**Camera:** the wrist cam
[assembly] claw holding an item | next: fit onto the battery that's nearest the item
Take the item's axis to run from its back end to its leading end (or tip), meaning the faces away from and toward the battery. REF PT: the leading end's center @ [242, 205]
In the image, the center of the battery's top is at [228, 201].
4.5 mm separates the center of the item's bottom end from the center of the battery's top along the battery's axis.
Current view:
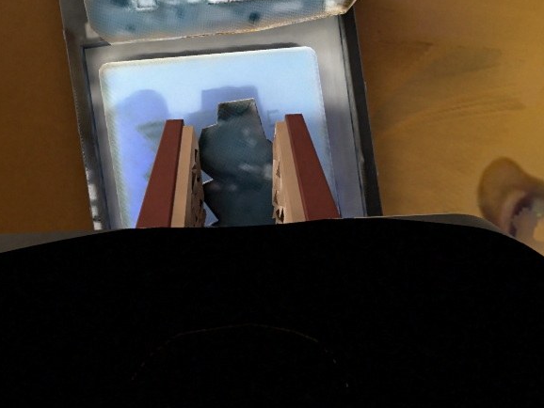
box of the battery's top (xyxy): [94, 30, 359, 369]
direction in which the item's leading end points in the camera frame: [-0.03, -0.15, 0.99]
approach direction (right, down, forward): [0.00, -0.02, 1.00]
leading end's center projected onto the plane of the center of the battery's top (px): [243, 205]
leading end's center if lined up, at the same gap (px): [227, 201]
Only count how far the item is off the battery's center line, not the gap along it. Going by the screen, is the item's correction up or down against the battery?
The correction is up on the screen.
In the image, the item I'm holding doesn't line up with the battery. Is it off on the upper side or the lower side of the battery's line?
lower
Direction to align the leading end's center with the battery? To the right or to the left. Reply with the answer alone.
left
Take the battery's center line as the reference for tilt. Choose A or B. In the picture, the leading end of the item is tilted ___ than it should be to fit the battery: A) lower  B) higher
B
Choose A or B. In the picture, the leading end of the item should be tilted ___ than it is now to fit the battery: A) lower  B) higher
A
